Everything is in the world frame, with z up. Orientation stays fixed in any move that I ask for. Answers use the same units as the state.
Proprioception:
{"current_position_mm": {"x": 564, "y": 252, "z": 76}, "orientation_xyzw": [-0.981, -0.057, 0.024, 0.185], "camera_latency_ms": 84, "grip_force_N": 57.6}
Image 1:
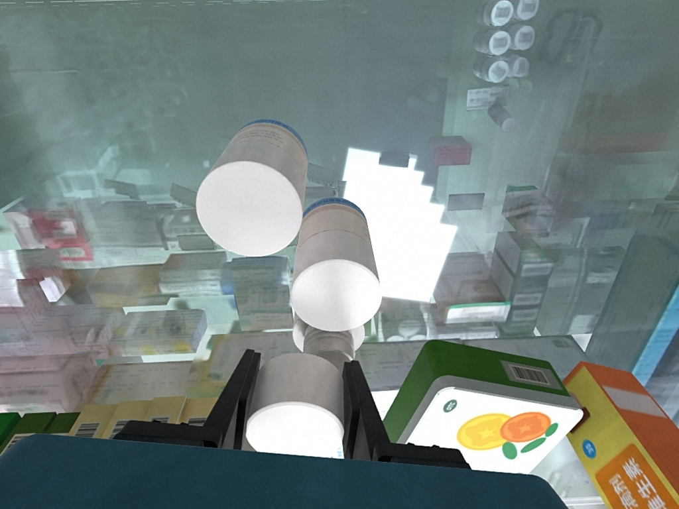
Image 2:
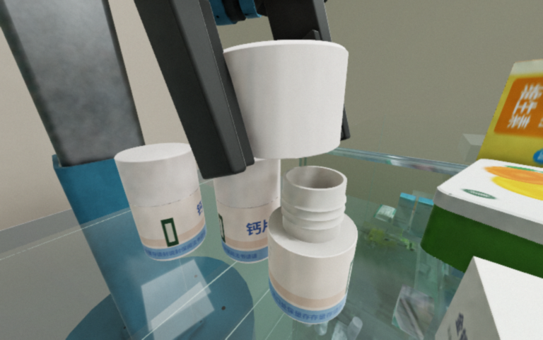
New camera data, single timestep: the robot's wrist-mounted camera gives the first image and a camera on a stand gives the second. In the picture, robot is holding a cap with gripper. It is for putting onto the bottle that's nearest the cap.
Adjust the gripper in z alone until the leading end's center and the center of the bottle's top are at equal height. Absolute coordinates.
{"x": 564, "y": 252, "z": 60}
